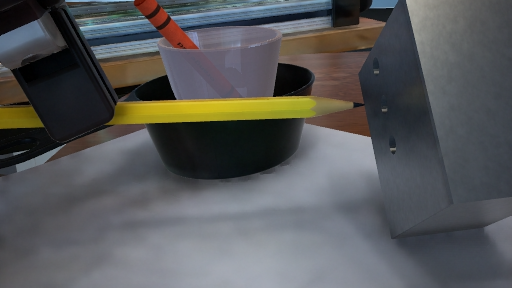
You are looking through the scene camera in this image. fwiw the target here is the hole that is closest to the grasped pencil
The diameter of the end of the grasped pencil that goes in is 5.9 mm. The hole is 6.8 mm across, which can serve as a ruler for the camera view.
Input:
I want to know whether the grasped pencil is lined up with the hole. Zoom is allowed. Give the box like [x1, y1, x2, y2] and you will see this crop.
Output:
[270, 20, 400, 150]
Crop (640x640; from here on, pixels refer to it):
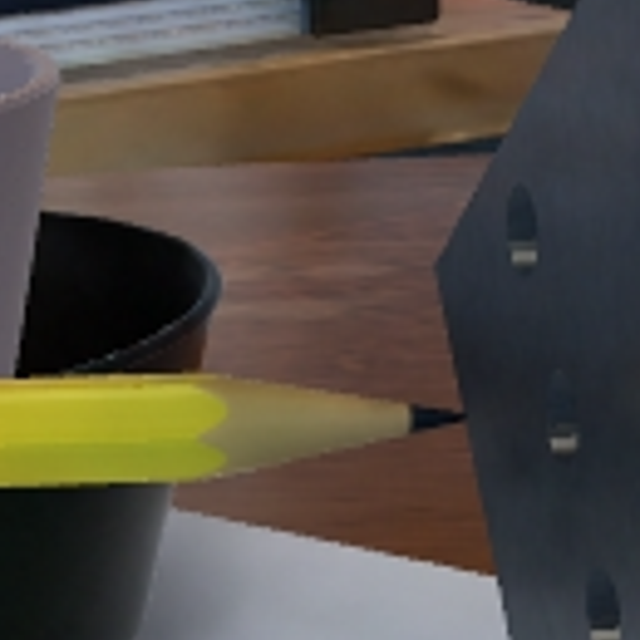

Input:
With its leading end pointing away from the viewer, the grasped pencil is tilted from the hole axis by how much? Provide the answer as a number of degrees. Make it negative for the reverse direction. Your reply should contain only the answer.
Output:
0

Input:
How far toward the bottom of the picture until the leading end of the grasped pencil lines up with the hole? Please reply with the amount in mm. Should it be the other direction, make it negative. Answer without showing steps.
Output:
+0.7

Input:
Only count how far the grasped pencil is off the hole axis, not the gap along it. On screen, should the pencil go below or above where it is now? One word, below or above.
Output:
below

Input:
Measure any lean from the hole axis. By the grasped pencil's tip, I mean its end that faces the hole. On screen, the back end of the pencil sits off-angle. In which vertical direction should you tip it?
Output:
Down

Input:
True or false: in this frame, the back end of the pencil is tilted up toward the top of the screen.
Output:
True

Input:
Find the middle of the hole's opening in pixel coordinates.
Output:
(562, 417)

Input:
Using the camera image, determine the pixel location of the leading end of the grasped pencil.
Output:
(467, 417)

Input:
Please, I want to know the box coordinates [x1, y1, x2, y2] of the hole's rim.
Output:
[546, 369, 578, 465]

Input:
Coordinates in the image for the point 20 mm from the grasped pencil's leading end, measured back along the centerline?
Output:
(188, 426)

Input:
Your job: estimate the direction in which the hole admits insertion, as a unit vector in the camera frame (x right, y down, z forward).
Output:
[0.99, -0.11, 0.11]

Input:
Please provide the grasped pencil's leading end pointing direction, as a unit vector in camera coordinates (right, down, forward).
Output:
[0.99, -0.04, 0.11]

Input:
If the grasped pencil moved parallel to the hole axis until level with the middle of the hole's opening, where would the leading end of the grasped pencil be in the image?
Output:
(553, 408)
